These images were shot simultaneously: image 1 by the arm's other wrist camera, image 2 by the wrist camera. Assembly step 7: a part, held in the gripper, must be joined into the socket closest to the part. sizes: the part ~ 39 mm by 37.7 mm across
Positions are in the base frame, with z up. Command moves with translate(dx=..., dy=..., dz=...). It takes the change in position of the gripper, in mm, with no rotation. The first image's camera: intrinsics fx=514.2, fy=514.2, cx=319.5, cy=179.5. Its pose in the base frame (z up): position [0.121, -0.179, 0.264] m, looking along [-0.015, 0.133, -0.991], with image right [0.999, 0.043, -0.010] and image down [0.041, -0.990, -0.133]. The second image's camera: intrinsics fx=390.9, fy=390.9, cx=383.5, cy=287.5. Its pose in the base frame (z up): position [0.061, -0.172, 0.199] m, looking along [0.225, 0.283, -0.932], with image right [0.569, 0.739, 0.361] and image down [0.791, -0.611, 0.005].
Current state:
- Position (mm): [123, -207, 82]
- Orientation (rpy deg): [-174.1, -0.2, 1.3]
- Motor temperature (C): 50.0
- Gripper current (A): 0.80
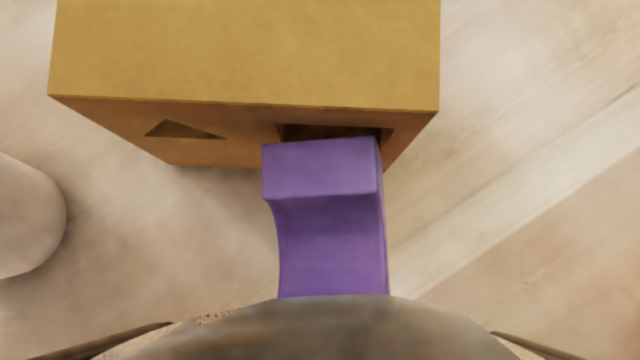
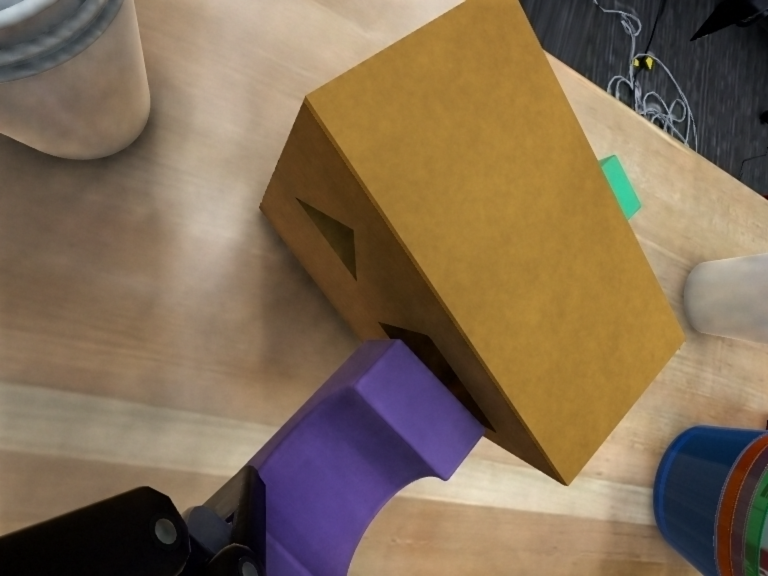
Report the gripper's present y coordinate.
-207 mm
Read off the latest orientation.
[-174.1, -0.2, 1.3]
